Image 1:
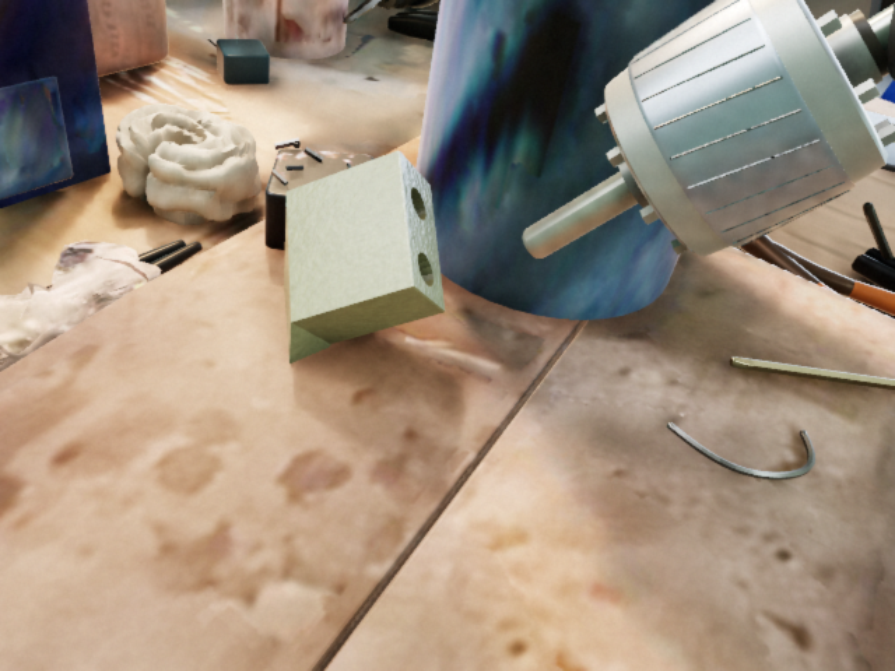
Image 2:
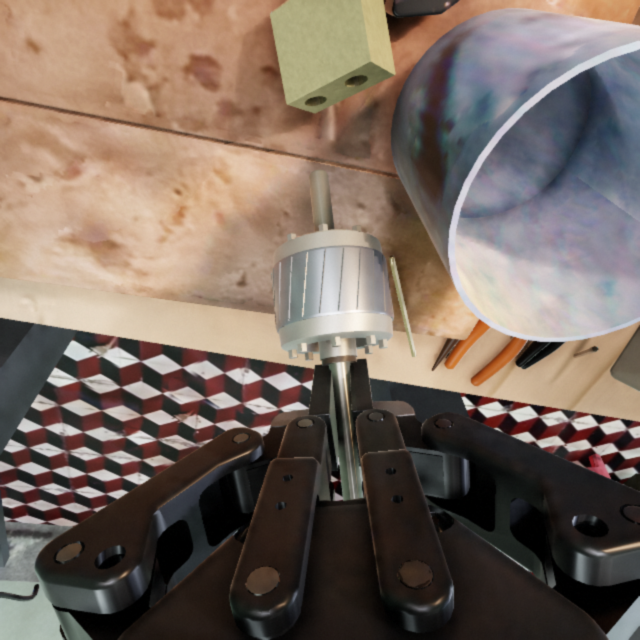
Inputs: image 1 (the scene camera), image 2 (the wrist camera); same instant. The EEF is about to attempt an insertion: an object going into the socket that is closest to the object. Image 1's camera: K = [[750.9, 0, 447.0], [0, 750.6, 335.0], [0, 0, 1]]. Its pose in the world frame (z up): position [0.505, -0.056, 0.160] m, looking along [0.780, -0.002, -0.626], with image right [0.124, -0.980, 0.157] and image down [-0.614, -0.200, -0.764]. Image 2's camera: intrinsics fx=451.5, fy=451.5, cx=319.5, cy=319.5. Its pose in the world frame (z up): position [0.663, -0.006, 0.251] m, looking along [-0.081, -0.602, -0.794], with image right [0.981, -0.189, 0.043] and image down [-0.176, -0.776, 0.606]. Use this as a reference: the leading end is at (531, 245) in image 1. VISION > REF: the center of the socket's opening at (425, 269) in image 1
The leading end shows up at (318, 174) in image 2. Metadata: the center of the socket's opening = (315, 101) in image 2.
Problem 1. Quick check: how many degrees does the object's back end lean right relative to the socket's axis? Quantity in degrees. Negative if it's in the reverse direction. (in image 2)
-3

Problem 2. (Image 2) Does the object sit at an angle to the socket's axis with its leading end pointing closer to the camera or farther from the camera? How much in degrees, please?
farther, 17°
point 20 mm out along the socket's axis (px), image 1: (499, 247)
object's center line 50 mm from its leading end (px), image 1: (730, 126)
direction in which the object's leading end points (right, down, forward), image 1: [-0.75, 0.42, 0.52]
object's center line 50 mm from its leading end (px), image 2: (331, 291)
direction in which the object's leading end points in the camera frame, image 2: [-0.10, -0.97, 0.21]
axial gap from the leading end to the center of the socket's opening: 28.4 mm
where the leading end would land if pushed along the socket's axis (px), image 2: (305, 103)
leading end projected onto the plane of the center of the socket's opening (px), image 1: (422, 278)

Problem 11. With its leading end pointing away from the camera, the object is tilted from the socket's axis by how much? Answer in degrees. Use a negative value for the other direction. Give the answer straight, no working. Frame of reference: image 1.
11

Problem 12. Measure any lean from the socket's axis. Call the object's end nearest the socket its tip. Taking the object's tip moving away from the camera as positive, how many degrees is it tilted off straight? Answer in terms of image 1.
11°

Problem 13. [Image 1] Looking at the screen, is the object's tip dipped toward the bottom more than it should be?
Yes
